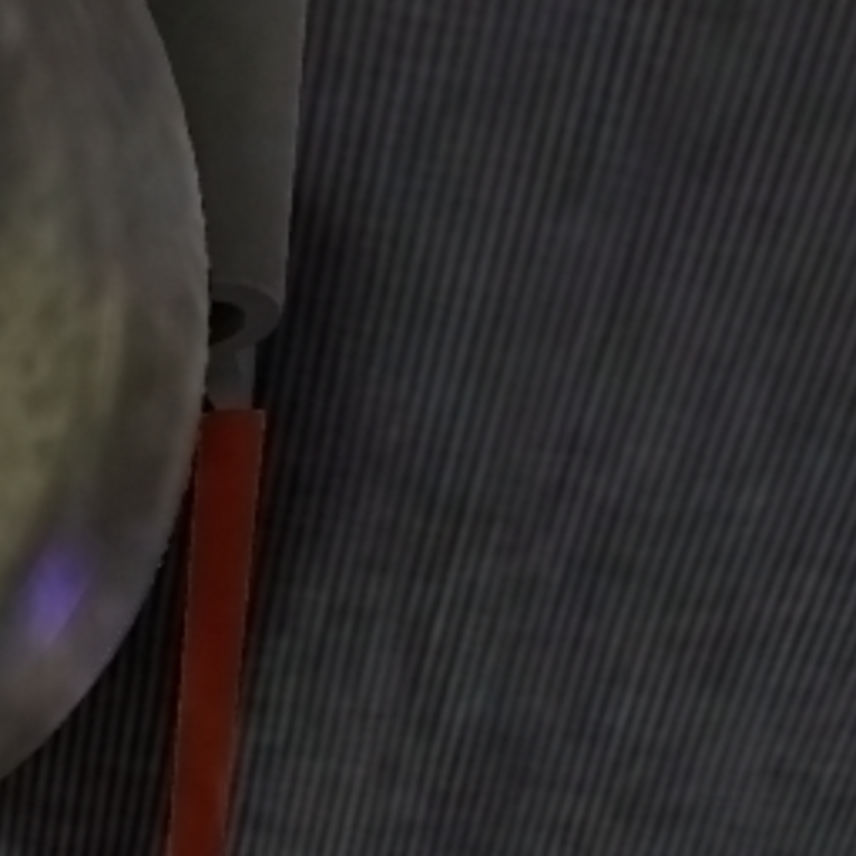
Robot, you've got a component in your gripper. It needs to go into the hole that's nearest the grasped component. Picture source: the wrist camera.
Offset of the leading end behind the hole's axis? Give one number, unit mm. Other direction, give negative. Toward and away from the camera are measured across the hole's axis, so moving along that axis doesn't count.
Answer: -2.0

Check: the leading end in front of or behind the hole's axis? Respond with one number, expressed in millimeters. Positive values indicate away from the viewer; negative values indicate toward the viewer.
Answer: -2.0

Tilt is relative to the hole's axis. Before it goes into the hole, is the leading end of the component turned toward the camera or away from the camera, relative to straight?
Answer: toward

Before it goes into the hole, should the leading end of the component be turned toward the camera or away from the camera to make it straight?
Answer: away

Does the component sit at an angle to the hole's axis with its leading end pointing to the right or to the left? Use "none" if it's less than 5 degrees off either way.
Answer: none

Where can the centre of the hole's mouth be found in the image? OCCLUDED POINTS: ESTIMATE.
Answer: [192, 325]

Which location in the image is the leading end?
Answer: [232, 415]

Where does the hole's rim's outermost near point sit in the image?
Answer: [192, 300]

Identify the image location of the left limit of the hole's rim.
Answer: [139, 330]

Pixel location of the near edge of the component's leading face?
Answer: [233, 408]

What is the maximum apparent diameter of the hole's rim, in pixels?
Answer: 107

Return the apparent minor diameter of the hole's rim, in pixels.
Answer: 47

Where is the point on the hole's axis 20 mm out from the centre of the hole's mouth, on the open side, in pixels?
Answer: [183, 494]

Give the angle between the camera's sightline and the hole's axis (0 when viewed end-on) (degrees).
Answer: 69

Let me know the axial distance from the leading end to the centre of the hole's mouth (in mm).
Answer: 11.4

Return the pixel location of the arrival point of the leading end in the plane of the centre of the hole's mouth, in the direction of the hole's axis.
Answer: [239, 314]

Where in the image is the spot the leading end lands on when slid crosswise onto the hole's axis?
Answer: [187, 424]
